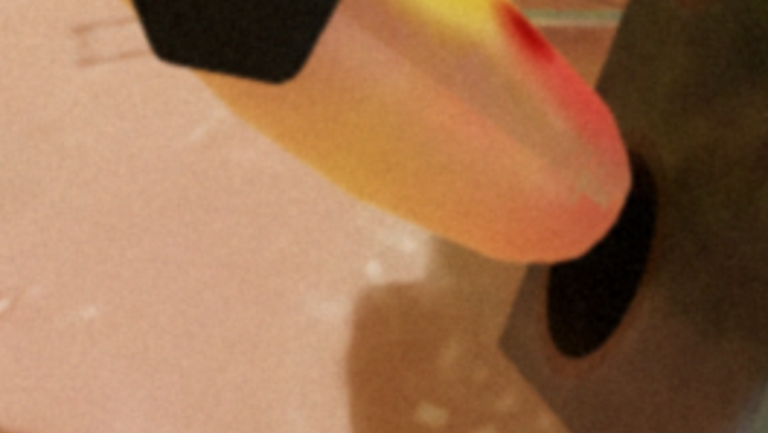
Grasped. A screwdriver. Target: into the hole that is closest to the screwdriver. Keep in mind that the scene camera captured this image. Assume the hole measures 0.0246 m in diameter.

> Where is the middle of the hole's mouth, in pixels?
[597, 251]
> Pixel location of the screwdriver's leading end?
[608, 222]
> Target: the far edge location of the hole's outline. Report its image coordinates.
[558, 236]
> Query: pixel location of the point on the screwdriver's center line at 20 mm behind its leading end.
[463, 119]
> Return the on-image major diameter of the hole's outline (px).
218
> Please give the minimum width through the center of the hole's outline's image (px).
93
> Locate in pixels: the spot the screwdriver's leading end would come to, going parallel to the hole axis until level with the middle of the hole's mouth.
[616, 224]
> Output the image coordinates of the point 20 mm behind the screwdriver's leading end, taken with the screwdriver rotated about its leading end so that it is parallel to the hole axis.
[446, 165]
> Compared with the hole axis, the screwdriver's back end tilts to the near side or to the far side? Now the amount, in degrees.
8° to the far side
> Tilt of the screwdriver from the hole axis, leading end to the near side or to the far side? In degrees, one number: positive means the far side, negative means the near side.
-8
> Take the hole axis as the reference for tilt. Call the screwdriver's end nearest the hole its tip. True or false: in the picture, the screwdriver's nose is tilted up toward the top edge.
False
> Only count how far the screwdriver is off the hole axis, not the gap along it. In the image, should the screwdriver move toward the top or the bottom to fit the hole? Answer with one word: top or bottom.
bottom
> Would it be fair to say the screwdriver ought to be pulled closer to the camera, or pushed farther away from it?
pushed
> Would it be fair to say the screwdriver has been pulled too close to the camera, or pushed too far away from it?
pulled
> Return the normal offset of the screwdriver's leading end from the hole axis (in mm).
4.3
